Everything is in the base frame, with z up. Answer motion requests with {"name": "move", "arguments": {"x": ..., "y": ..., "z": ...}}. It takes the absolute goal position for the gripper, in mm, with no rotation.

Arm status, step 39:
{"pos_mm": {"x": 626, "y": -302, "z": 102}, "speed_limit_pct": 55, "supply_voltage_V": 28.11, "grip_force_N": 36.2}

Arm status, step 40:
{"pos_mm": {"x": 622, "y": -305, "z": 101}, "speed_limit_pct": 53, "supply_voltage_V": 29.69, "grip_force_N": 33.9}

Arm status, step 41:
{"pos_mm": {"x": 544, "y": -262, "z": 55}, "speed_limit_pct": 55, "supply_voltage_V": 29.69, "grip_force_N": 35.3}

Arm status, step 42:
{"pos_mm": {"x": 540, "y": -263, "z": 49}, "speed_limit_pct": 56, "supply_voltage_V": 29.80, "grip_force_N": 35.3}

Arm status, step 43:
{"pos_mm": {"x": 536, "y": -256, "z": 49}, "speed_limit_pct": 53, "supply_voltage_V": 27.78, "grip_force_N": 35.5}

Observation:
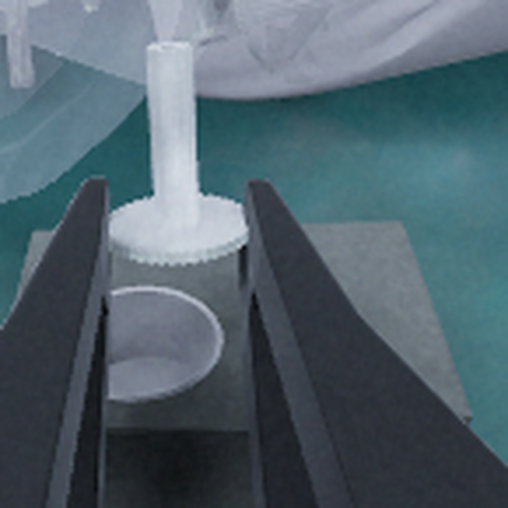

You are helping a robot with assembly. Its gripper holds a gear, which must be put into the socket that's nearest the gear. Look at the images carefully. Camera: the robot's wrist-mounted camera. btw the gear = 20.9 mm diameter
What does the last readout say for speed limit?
53%

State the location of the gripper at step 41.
{"x": 544, "y": -262, "z": 55}

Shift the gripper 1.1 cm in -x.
{"name": "move", "arguments": {"x": 525, "y": -256, "z": 49}}
